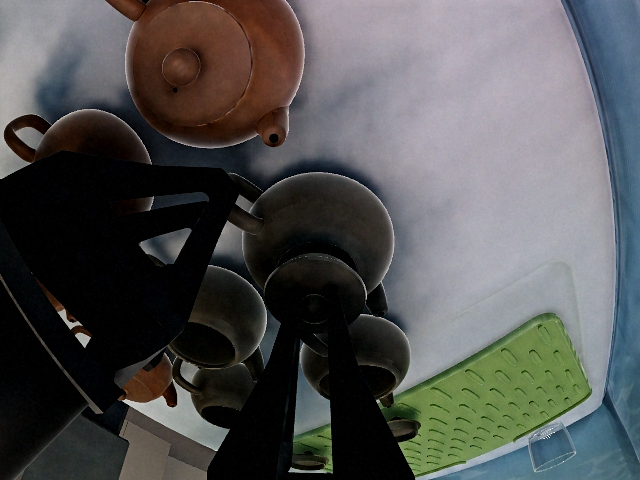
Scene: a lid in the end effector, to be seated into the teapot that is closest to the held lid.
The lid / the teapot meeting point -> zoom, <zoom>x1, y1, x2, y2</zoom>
<zoom>260, 200, 390, 330</zoom>
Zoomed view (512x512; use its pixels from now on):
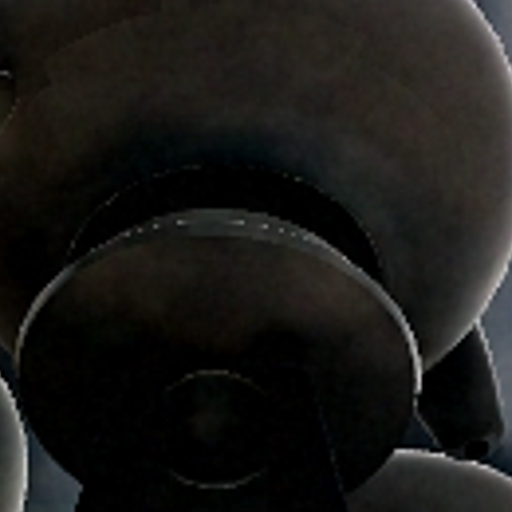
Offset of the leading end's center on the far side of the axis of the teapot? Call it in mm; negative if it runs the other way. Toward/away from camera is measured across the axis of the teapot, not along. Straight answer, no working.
-2.7
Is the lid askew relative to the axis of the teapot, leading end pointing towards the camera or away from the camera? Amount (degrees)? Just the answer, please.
Away, 1 degree
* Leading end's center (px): [219, 333]
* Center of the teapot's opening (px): [221, 298]
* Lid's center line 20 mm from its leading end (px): [212, 458]
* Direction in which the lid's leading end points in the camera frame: [0.03, -0.55, 0.84]
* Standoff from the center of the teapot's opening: 9.3 mm
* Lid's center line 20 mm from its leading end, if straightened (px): [214, 461]
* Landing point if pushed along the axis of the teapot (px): [221, 281]
